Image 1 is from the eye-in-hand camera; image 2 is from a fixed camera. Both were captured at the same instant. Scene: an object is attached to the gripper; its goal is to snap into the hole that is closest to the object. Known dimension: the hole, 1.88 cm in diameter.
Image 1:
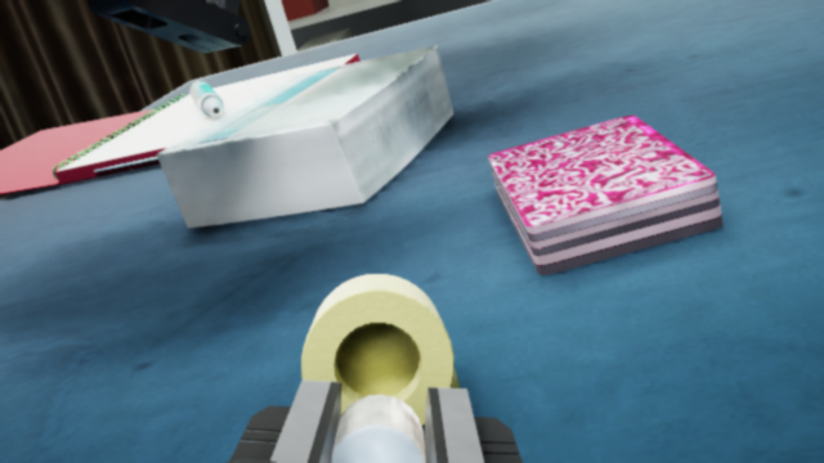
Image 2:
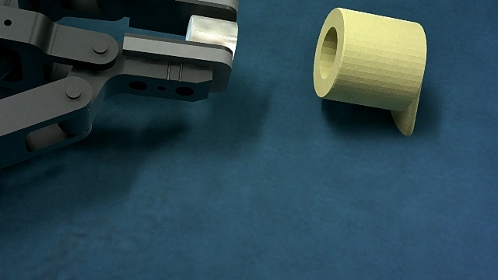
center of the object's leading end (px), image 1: (378, 437)
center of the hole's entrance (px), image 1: (378, 366)
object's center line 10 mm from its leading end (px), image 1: (377, 457)
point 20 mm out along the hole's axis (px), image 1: (378, 388)
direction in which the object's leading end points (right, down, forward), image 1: [-0.02, -0.11, 0.99]
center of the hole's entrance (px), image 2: (328, 52)
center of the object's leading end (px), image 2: (233, 44)
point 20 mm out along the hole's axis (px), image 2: (275, 43)
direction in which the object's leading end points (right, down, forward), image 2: [0.97, 0.15, 0.18]
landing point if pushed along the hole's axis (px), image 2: (323, 60)
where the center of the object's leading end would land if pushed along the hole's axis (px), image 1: (377, 391)
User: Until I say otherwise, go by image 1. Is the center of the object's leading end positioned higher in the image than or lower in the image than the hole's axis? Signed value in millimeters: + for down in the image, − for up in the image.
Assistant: 5
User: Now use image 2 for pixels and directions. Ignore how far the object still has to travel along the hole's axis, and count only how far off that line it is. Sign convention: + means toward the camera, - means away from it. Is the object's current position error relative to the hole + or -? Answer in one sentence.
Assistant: The error is -.
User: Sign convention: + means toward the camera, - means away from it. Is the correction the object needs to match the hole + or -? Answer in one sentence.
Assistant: The correction is +.
